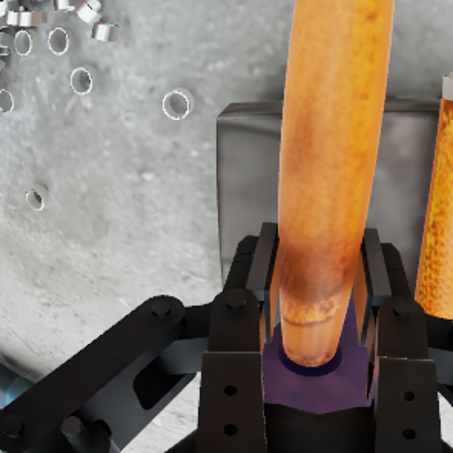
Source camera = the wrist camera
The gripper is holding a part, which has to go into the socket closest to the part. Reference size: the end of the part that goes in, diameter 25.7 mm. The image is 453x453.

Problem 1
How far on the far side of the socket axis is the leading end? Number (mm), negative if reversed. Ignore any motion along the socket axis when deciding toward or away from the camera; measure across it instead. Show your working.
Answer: Leading end at [309, 347], socket at [310, 352]
Gap along the axis ≈ 1.7 mm
Pushed straight in, it lands at [309, 349]
Its miss has a component of 3.2 px away from the camera
Scale that way ≈ 1.64 px/mm
Offset = 3.2 / 1.64 = 2.0 mm
Final answer: 2.0

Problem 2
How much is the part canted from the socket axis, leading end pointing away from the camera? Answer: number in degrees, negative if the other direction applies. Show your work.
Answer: Leading end at [309, 347]
50 mm back along its center line: [317, 266]
If it were straight, that would be at [318, 253]
The difference has a component of 11.8 px towards the camera
At about 1.58 px/mm, that's 11.8 / 1.58 = 7.5 mm
Its back end leans asin(7.5 / 50) = 9° that way, so its leading end points away from the camera
Final answer: 9
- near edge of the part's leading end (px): [307, 368]
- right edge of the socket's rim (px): [342, 355]
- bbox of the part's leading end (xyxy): [283, 326, 335, 368]
